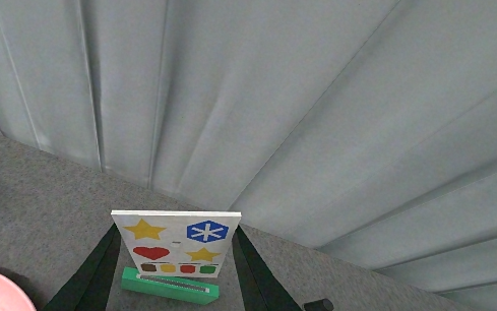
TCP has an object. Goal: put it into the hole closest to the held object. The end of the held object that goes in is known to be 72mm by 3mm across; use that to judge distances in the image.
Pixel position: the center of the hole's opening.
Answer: [173, 283]
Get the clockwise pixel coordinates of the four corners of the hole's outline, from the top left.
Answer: [140, 274], [205, 288], [205, 291], [140, 278]
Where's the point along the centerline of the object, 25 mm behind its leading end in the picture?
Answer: [177, 265]
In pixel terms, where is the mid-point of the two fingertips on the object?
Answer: [176, 223]
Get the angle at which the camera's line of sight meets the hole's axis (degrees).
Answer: 18
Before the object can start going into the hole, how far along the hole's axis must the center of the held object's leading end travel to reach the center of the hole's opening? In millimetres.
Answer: Unclear from this far: about 15 to 40 mm. A closer look would settle it.
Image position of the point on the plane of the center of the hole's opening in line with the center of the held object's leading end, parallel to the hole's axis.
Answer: [171, 283]
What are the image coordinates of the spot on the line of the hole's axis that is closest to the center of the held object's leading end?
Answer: [181, 274]
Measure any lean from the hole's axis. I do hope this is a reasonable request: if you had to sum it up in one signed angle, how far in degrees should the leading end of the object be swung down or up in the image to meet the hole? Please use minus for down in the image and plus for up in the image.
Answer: +2°
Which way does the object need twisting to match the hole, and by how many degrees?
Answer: Clockwise, 5°
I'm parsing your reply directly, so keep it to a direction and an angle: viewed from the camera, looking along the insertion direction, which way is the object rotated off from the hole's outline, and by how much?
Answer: counterclockwise 5°
